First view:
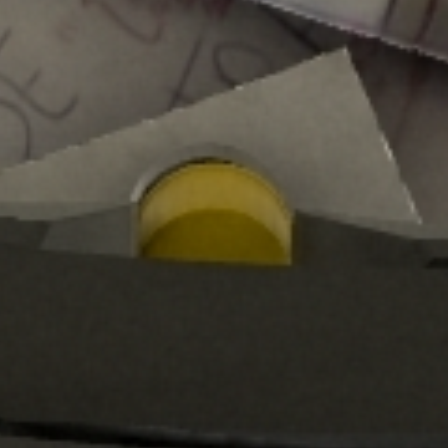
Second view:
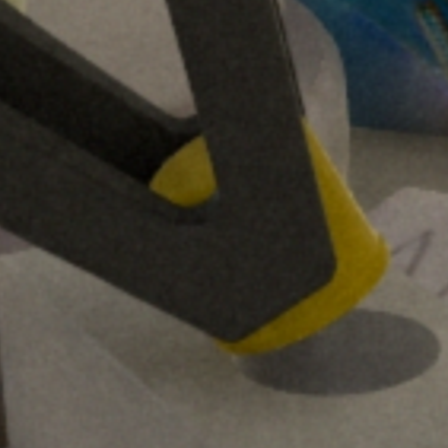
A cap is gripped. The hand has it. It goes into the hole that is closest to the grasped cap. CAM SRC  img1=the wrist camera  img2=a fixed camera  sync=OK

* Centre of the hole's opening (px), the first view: (208, 220)
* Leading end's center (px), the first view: (212, 238)
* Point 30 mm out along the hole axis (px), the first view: (213, 185)
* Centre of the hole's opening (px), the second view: (336, 350)
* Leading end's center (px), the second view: (302, 295)
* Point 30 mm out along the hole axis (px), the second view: (325, 96)
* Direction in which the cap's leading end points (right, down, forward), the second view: [0.44, 0.82, 0.37]
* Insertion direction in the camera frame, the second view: [0.03, 0.93, 0.37]
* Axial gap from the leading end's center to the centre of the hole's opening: 7 mm
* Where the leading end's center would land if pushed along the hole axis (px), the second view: (305, 355)
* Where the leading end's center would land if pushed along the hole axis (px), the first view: (211, 245)
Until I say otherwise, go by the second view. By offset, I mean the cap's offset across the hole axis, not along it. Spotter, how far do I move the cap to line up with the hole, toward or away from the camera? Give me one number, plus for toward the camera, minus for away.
-1 mm
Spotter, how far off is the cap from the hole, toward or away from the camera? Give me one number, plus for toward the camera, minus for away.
+1 mm
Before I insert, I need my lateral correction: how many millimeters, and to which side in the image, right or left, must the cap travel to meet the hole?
4 mm, right
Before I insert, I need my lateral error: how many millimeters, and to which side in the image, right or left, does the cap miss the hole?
4 mm, left
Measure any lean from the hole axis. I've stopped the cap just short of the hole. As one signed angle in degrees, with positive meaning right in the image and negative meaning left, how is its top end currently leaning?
-24°
